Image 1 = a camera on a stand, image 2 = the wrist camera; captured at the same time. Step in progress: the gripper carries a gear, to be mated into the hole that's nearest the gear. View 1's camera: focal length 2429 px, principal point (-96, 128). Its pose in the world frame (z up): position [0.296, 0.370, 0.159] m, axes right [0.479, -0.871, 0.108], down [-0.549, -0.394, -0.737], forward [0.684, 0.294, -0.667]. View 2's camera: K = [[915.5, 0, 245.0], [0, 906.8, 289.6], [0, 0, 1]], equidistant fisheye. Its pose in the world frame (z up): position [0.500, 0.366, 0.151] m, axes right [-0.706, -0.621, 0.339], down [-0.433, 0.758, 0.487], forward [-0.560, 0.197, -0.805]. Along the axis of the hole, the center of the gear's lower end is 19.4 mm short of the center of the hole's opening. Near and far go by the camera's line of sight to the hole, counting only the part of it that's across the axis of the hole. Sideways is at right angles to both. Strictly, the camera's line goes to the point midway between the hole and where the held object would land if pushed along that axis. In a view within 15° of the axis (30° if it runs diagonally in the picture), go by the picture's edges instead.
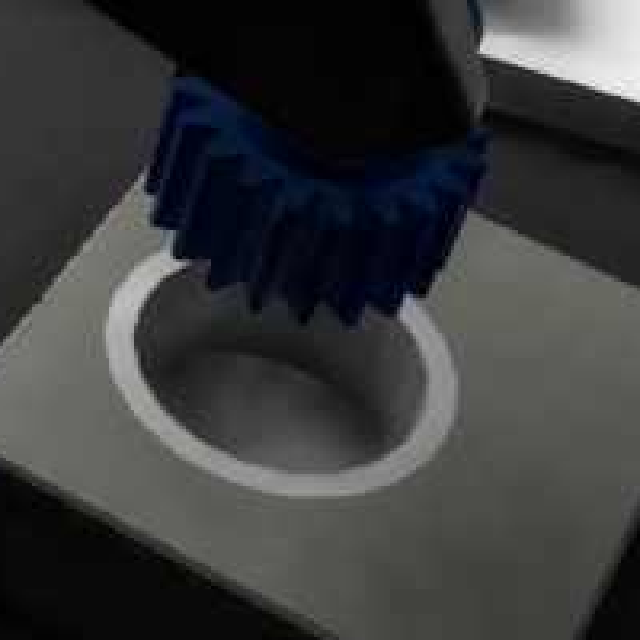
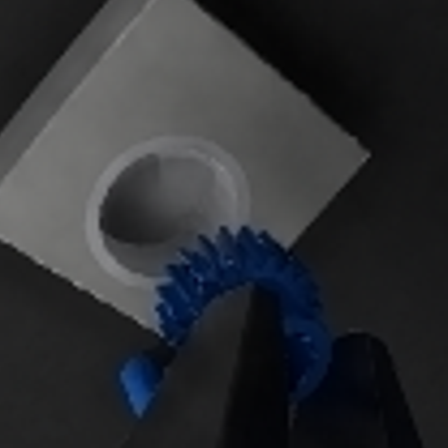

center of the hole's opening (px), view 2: (169, 215)

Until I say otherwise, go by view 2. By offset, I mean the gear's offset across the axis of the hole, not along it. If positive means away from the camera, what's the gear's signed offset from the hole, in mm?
+5.2 mm

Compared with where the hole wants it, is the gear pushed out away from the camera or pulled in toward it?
Pushed out
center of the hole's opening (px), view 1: (281, 357)
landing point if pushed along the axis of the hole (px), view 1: (241, 391)
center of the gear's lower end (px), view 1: (295, 211)
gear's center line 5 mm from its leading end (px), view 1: (313, 162)
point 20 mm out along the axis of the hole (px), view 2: (207, 272)
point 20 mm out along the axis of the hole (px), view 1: (339, 173)
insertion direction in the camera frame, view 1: [-0.11, 0.74, 0.67]
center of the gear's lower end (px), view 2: (225, 292)
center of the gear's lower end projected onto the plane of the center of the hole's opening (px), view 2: (187, 235)

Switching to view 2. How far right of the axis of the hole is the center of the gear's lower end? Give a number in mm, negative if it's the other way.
+0.7

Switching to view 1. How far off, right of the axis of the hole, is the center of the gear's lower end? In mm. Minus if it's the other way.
-2.2

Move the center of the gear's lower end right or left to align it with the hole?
right
